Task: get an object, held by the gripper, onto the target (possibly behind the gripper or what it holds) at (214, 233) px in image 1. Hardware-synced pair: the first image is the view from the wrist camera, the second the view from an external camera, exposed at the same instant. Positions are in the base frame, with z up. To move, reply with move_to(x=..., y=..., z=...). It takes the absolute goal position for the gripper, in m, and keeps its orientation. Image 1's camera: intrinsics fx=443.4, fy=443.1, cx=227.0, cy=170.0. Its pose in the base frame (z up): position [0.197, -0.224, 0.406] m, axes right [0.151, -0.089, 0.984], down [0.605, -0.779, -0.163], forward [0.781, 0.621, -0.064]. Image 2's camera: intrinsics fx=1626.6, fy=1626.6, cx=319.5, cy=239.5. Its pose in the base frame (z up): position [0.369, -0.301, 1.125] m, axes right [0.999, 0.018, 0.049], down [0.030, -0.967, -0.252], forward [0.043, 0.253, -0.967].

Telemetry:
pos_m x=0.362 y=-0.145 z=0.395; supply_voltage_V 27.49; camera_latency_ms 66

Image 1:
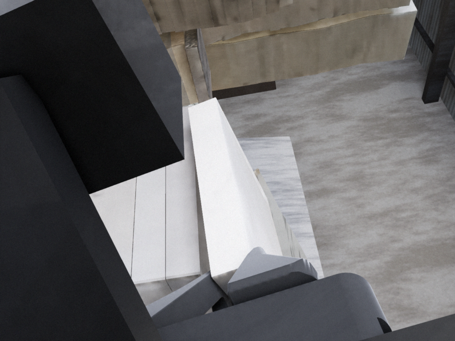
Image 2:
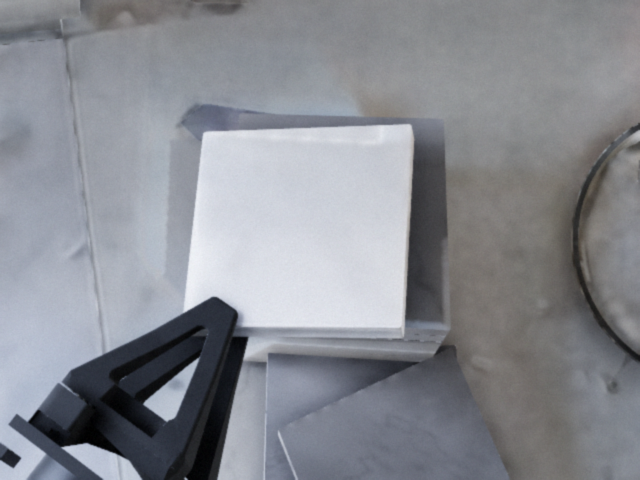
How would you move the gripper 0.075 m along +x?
move_to(x=0.437, y=-0.145, z=0.395)
